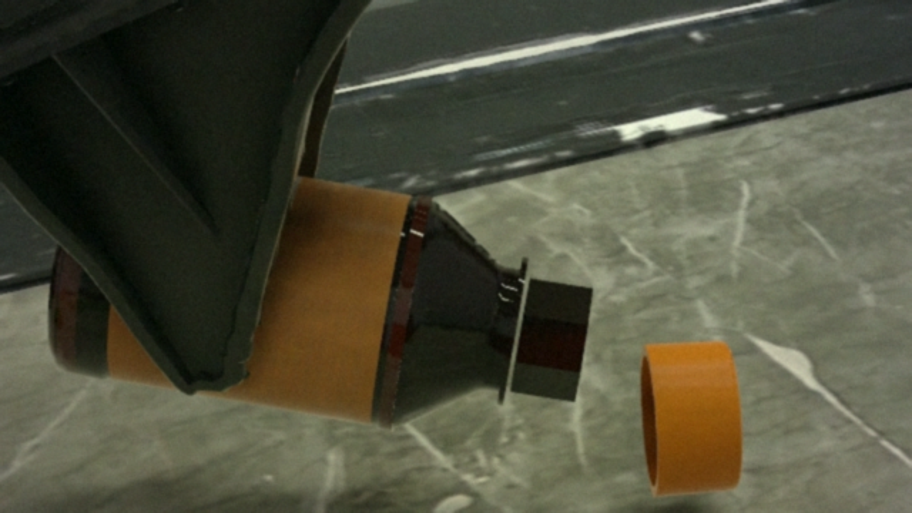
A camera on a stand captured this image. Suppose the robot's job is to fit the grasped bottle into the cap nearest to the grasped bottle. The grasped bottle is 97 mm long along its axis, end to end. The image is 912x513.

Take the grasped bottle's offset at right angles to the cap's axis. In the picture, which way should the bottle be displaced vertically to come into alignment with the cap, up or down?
Down
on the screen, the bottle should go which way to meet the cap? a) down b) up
a
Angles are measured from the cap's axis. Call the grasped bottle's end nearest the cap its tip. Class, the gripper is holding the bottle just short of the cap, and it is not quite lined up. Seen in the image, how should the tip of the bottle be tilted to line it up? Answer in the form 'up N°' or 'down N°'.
up 14°
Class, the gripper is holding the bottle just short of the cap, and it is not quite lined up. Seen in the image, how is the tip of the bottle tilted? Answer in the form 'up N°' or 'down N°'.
down 14°
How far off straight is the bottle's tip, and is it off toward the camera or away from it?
2°, toward the camera
